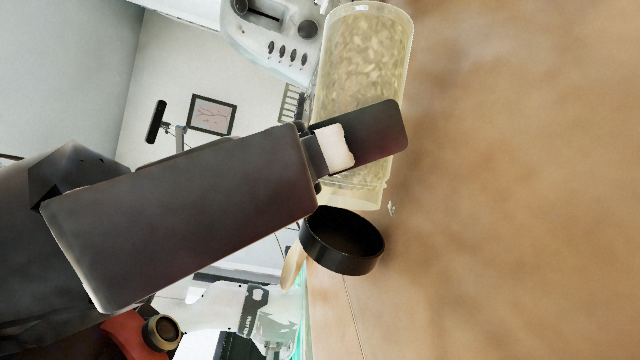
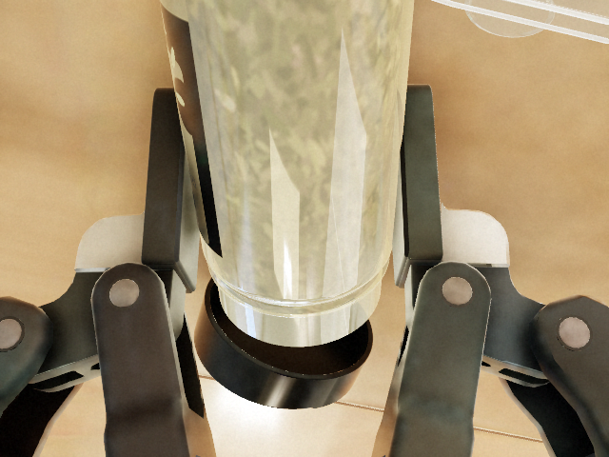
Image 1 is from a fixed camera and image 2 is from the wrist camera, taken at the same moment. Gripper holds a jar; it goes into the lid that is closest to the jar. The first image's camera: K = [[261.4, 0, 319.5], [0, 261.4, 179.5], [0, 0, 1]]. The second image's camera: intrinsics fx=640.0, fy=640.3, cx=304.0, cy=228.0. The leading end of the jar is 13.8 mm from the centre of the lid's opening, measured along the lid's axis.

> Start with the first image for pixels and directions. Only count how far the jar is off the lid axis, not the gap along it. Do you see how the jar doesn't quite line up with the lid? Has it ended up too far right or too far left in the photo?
It's ended up too far left.
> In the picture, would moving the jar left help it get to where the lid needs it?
No
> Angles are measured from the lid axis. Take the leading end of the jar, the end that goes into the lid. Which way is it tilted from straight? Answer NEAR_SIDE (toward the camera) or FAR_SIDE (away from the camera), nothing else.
NEAR_SIDE
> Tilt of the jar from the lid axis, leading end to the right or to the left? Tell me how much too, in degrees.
right, 14 degrees
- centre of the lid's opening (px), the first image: x=345, y=228
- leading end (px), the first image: x=342, y=201
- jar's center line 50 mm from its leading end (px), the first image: x=357, y=101
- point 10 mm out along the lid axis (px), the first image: x=351, y=212
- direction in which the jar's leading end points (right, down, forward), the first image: [-0.14, 0.99, 0.09]
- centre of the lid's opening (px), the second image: x=291, y=311
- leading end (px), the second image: x=299, y=283
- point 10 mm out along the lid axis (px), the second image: x=303, y=281
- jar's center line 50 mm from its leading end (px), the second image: x=291, y=91
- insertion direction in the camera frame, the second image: [-0.31, 0.80, 0.51]
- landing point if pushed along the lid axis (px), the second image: x=282, y=326
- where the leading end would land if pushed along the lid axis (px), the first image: x=333, y=223
